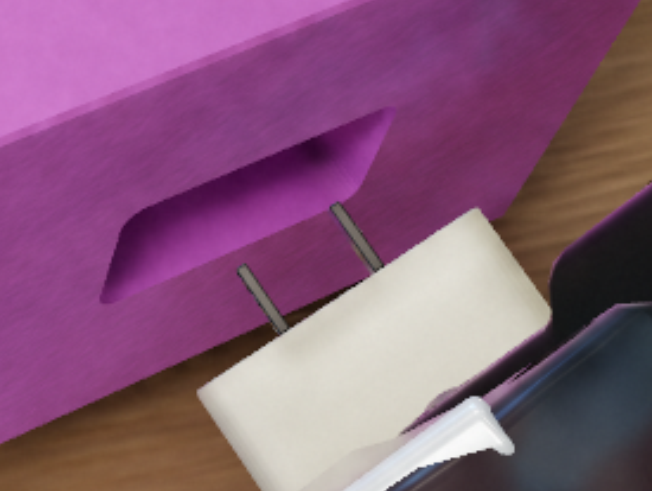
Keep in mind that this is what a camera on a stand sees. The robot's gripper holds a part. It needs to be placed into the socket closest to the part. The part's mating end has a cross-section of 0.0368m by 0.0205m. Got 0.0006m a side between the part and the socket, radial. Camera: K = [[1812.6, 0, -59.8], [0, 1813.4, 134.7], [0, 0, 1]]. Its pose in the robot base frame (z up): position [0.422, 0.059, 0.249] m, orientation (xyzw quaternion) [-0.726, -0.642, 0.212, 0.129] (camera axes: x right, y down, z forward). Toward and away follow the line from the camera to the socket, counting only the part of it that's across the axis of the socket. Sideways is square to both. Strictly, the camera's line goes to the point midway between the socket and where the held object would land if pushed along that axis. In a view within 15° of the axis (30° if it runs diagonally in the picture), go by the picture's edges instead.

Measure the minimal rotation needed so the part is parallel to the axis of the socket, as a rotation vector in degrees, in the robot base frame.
[6, -14, -4]
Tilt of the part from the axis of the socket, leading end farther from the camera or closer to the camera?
closer
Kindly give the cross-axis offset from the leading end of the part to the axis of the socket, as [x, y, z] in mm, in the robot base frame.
[0.3, -0.8, -3.4]
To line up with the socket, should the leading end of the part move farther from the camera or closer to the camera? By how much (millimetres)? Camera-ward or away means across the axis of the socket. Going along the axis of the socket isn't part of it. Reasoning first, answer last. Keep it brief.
Leading end at (286, 236), socket at (247, 206)
Gap along the axis ≈ 6.8 mm
Pushed straight in, it lands at (254, 190)
Its miss has a component of 9.5 px closer to the camera
Scale that way ≈ 3.09 px/mm
Offset = 9.5 / 3.09 = 3.1 mm
Answer: 3.1 mm farther
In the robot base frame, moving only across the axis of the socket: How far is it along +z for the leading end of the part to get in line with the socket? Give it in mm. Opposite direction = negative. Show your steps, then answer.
Move right ≈ -1.7 mm, along [-0.37, 0.89, 0.25]
Move farther from the camera ≈ 3.1 mm, along [-0.10, 0.23, -0.97]
z: -1.7 × 0.25 + 3.1 × -0.97 = -3.4 mm
Answer: -3.4
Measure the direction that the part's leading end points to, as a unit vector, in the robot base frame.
[-0.86, -0.43, 0.27]
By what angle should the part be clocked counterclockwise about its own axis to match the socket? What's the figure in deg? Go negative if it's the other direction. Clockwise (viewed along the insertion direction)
-26
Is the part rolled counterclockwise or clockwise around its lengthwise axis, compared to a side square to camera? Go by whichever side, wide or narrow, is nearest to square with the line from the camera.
clockwise
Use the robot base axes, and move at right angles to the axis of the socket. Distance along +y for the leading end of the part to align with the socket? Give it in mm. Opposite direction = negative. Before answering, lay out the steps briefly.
Move right ≈ -1.7 mm, along [-0.37, 0.89, 0.25]
Move farther from the camera ≈ 3.1 mm, along [-0.10, 0.23, -0.97]
y: -1.7 × 0.89 + 3.1 × 0.23 = -0.8 mm
Answer: -0.8
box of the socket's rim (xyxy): [95, 99, 403, 311]
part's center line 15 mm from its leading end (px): (362, 346)
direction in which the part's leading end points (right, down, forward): [-0.54, -0.82, 0.21]
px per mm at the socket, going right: 8.5
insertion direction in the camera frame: [-0.46, -0.75, 0.47]
